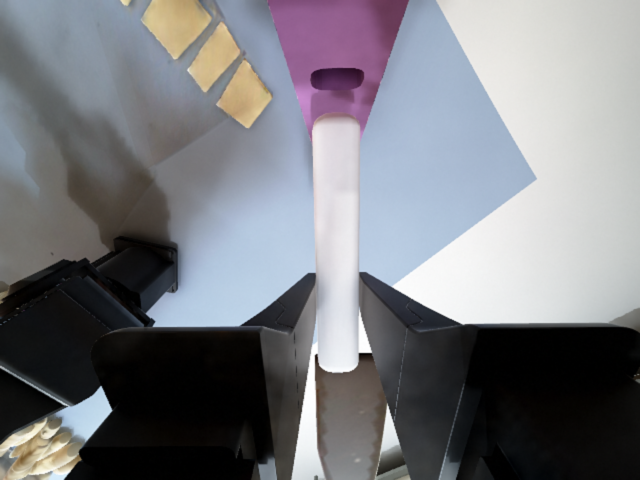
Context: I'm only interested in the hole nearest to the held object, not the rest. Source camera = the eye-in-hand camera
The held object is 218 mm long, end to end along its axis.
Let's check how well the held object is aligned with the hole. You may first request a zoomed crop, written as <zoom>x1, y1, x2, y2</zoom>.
<zoom>200, 30, 440, 270</zoom>
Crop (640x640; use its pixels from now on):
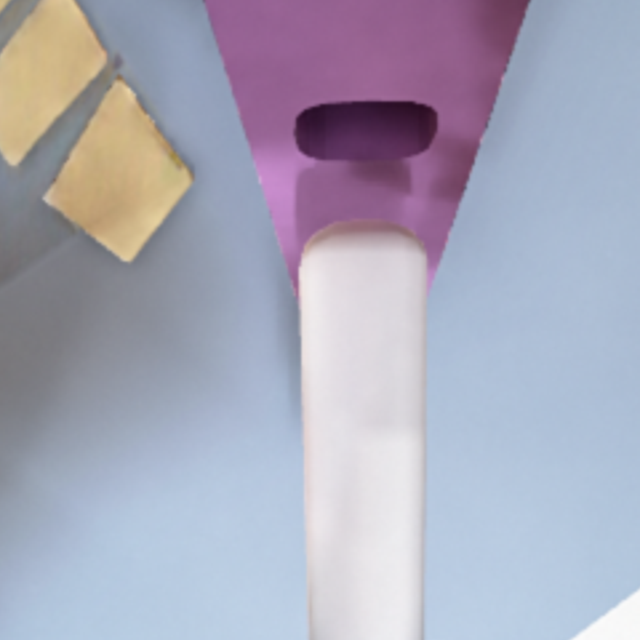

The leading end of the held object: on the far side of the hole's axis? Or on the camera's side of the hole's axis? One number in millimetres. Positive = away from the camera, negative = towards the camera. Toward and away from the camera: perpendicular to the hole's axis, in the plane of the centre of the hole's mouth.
4

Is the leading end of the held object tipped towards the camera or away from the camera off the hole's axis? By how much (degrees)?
towards, 3°

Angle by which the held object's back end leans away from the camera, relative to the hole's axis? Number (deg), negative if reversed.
3
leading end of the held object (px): x=362, y=223
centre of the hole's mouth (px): x=365, y=133
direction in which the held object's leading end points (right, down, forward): [-0.02, -0.99, -0.16]
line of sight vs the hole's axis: 61°
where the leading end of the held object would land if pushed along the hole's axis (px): x=361, y=148
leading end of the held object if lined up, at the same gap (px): x=365, y=211
